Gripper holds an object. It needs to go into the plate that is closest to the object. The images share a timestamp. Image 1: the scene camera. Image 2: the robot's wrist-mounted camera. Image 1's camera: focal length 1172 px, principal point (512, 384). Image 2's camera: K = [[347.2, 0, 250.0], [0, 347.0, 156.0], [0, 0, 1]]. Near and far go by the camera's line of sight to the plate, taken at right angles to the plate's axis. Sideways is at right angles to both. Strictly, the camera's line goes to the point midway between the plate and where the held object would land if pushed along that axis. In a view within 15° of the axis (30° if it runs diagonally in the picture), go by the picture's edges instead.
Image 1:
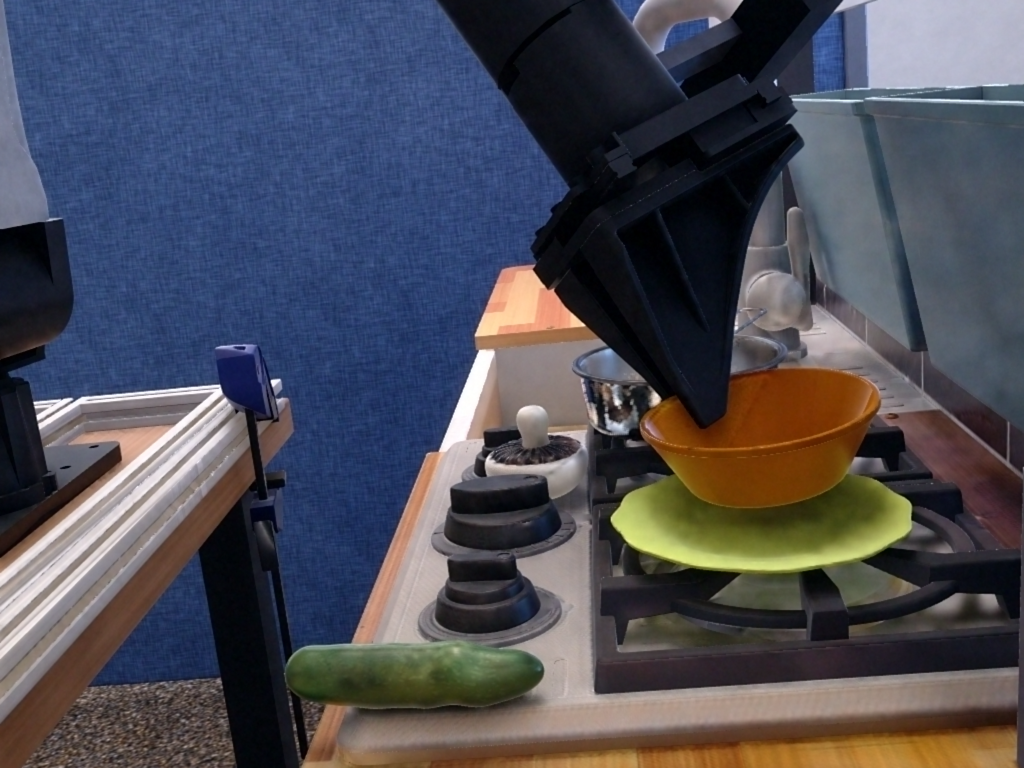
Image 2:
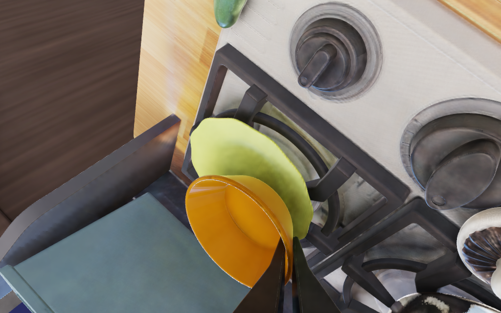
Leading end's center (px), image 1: (767, 478)
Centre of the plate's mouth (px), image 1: (772, 514)
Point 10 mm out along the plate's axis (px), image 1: (770, 485)
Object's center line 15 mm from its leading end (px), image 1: (762, 437)
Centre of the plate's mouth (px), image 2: (244, 185)
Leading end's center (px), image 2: (258, 211)
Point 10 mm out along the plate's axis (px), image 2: (234, 194)
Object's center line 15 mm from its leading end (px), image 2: (244, 224)
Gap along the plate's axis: 6 mm
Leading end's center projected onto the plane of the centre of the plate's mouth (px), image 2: (263, 205)
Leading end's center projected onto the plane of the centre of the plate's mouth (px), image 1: (768, 495)
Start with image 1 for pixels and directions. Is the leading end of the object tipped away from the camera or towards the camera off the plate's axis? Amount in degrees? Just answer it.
3° away
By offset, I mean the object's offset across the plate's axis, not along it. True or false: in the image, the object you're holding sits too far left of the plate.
True
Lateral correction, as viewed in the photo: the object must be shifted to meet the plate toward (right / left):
Right
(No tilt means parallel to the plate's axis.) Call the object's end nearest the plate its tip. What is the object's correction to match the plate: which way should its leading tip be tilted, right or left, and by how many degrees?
Left, 4 degrees
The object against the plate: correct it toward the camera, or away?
toward the camera
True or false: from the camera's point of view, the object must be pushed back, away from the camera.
False
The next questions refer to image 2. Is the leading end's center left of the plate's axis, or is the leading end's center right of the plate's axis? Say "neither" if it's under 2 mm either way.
Right
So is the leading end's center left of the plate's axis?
No
